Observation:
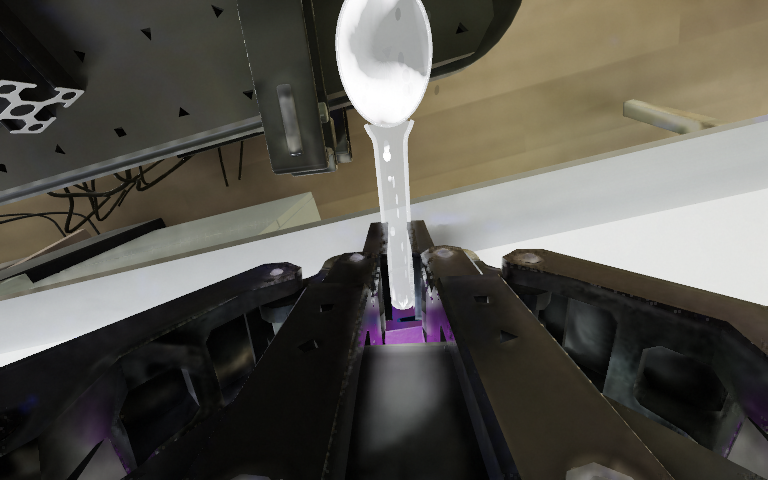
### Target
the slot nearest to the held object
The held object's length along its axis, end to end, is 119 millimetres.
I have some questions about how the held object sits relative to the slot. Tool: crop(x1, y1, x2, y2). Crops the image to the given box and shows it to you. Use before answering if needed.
crop(360, 230, 460, 330)
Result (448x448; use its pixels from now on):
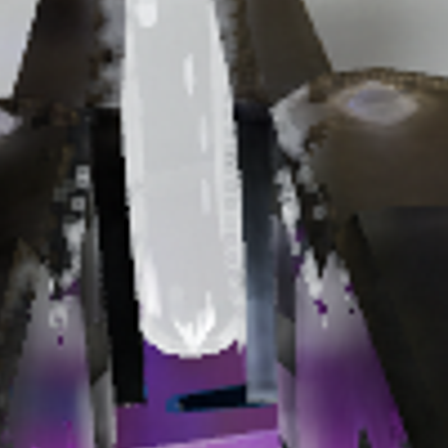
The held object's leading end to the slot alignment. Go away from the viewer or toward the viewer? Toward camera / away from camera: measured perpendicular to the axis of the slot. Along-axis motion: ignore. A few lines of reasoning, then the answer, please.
Leading end at (194, 350), slot at (235, 397)
Gap along the axis ≈ 5.3 mm
Pushed straight in, it lands at (203, 392)
Its miss has a component of 11.0 px away from the viewer
Scale that way ≈ 5.6 px/mm
Offset = 11.0 / 5.6 = 2.0 mm
Answer: toward
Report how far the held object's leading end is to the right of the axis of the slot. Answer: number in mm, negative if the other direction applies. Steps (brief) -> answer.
Leading end at (194, 350), slot at (235, 397)
Gap along the axis ≈ 5.3 mm
Pushed straight in, it lands at (203, 392)
Its miss has a component of 30.7 px to the left
Scale that way ≈ 9.54 px/mm
Offset = 30.7 / 9.54 = 3.2 mm
Answer: -3.2
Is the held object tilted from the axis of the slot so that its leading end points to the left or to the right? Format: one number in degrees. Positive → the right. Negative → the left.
-5
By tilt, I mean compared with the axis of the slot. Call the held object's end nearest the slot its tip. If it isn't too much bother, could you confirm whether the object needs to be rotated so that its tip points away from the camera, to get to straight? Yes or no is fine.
No
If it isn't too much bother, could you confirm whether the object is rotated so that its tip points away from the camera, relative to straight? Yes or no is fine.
Yes
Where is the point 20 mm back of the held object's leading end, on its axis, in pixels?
(183, 205)
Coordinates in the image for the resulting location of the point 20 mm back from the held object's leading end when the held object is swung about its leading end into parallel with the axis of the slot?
(160, 179)
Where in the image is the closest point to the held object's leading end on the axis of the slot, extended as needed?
(227, 355)
